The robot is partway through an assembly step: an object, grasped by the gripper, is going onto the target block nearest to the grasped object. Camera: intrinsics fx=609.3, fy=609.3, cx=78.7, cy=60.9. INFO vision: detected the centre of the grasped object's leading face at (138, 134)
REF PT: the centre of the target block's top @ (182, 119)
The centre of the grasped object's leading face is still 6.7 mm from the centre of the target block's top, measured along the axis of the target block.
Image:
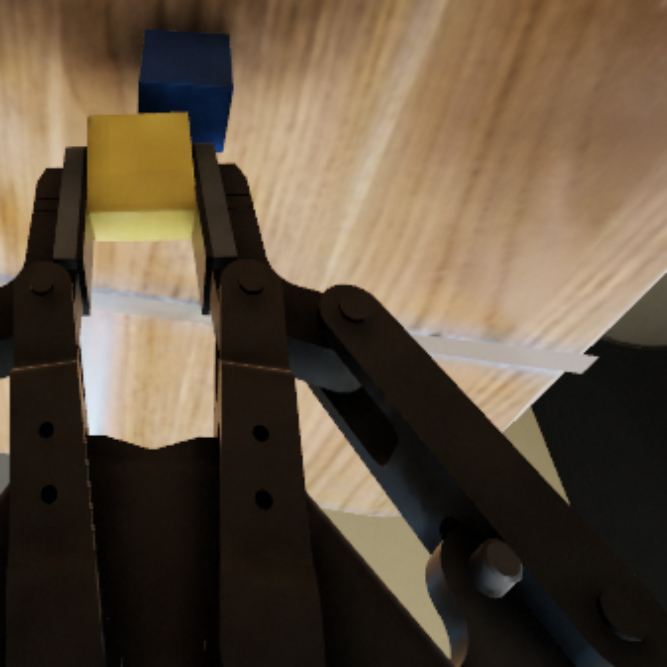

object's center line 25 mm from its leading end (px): (142, 224)
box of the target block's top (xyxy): [135, 81, 234, 154]
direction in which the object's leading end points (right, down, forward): [0.01, -0.85, 0.53]
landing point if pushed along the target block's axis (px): (139, 117)
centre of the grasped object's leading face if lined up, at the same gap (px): (181, 136)
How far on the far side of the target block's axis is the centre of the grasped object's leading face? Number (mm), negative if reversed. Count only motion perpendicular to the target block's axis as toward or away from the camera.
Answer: 0.7
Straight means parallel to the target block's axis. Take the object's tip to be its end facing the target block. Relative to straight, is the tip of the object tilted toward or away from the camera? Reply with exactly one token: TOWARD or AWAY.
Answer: TOWARD
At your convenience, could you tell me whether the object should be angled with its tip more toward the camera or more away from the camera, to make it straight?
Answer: Away
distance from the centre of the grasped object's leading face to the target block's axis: 11.9 mm
